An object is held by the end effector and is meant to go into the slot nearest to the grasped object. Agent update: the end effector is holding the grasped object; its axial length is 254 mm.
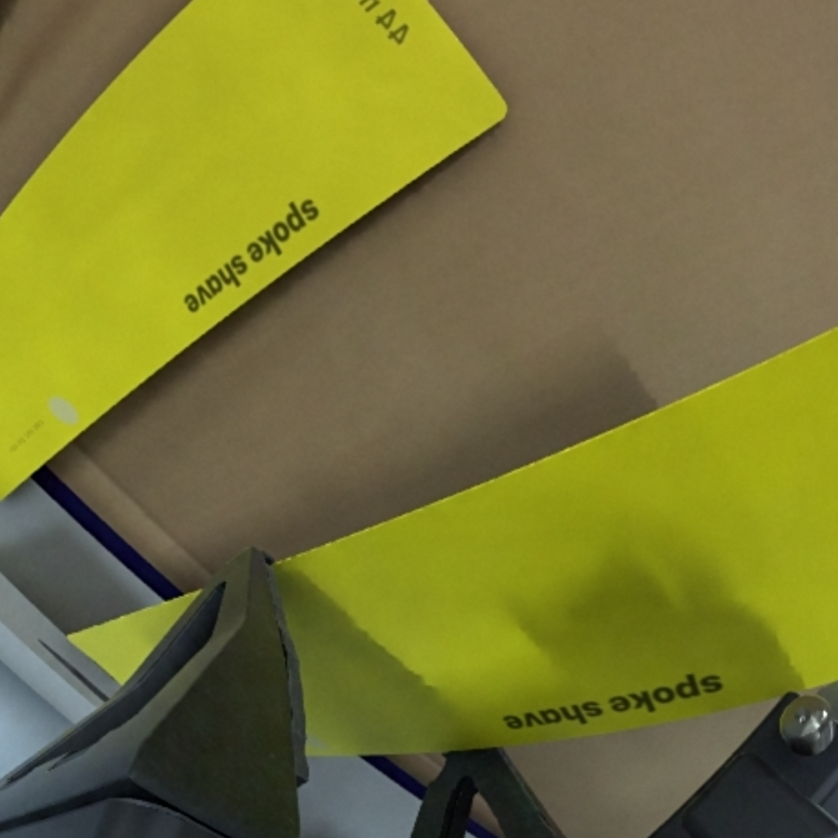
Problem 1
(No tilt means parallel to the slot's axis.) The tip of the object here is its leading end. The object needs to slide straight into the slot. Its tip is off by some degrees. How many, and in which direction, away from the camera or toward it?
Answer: 6 degrees, away from the camera.
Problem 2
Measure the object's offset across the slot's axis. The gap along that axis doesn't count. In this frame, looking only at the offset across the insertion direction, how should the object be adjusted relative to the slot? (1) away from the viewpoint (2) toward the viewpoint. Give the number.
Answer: 2
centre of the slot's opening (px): (107, 701)
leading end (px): (139, 700)
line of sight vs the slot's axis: 28 deg
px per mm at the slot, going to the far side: 2.2
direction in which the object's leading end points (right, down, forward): [-0.63, 0.37, 0.69]
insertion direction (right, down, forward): [-0.71, 0.35, 0.62]
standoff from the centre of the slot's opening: 18 mm
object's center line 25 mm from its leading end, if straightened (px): (176, 697)
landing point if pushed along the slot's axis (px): (116, 701)
